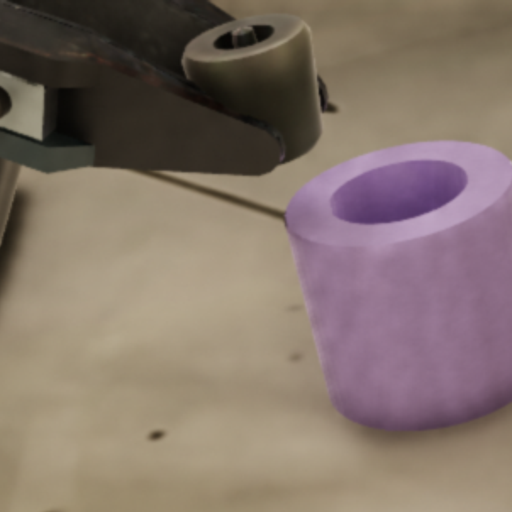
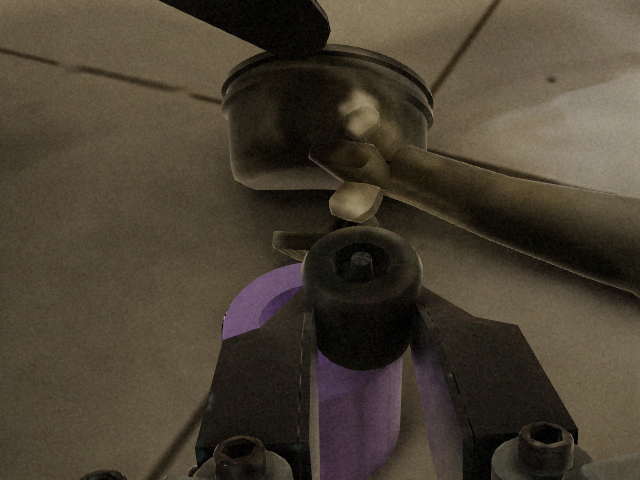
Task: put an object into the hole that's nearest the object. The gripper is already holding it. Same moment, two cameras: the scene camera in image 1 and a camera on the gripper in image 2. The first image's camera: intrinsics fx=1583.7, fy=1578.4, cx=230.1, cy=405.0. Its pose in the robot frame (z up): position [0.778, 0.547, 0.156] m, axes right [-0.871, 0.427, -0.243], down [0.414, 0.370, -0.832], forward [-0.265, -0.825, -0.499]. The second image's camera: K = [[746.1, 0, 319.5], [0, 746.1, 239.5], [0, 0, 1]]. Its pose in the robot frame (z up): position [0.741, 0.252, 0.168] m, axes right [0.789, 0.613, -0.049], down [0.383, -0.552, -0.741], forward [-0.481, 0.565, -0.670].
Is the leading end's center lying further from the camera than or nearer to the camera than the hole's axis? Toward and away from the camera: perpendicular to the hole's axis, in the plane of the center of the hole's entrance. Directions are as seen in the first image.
nearer

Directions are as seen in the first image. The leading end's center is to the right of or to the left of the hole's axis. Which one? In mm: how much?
left, 18.4 mm

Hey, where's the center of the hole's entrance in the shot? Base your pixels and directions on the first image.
x=397, y=191

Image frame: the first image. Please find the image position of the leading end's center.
x=270, y=147

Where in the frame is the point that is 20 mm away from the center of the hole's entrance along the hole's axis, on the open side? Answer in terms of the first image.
x=373, y=77

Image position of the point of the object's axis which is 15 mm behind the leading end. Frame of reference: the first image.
x=249, y=60

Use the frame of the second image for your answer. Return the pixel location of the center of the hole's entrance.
x=311, y=323

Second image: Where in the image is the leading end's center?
x=362, y=336

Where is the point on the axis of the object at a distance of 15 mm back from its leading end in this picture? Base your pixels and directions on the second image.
x=361, y=278

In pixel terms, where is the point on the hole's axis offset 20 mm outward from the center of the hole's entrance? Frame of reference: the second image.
x=306, y=255

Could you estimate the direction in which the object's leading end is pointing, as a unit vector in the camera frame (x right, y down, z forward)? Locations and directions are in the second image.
[0.05, 0.75, 0.66]

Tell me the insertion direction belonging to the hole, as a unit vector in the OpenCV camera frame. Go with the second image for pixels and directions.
[0.05, 0.74, 0.67]

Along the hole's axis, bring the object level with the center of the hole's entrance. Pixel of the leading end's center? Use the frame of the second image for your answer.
x=363, y=381

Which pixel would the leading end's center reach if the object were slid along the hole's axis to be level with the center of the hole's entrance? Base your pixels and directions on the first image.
x=289, y=221

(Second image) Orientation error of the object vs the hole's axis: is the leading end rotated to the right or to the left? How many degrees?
0 degrees
